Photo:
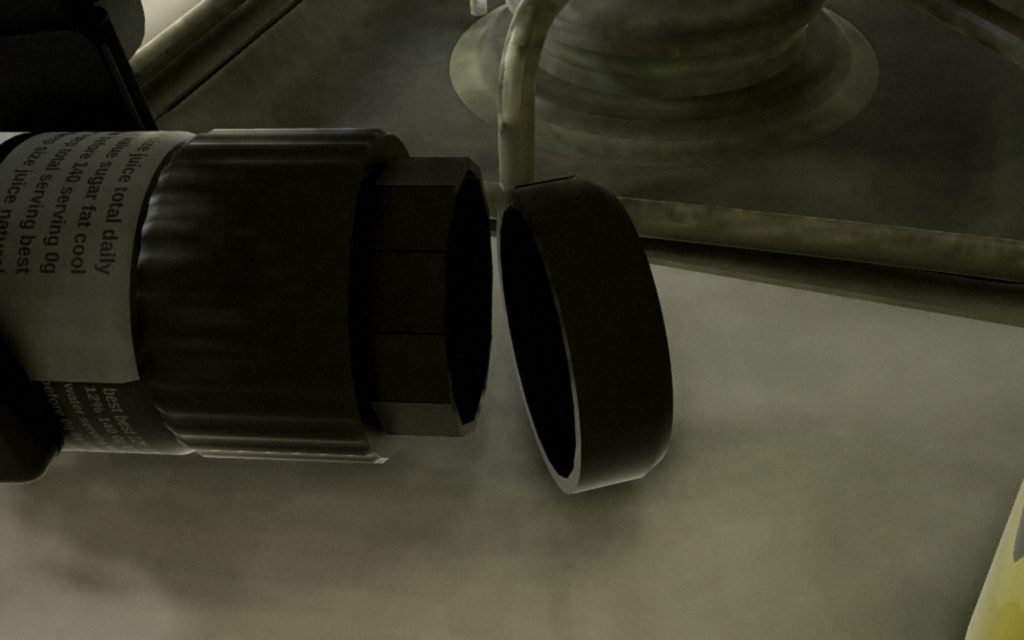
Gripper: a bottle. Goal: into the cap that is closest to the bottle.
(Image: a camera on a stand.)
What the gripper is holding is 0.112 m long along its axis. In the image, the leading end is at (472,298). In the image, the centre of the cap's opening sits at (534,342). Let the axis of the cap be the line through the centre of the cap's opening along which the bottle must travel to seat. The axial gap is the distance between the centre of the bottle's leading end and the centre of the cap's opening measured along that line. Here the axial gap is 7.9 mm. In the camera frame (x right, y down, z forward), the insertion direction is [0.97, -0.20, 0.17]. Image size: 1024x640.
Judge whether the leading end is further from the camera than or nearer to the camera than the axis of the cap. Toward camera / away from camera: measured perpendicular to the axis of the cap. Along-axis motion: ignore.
nearer
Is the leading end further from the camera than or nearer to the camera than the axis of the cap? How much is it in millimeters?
6 mm nearer
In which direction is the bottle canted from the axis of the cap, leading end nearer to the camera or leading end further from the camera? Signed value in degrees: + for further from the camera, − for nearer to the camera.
-18
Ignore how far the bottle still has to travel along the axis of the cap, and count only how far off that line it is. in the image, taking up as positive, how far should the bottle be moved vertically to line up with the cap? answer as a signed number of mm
-7 mm
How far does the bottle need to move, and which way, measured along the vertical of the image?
7 mm toward the bottom
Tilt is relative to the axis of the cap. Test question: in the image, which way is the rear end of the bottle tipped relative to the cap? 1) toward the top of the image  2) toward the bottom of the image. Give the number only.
1
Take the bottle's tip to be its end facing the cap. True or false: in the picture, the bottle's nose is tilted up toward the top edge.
False
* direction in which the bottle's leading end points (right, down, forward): [0.99, 0.02, -0.14]
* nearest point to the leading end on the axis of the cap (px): (477,354)
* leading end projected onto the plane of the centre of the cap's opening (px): (531,286)
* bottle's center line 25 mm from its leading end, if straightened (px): (276,337)
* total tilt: 21°
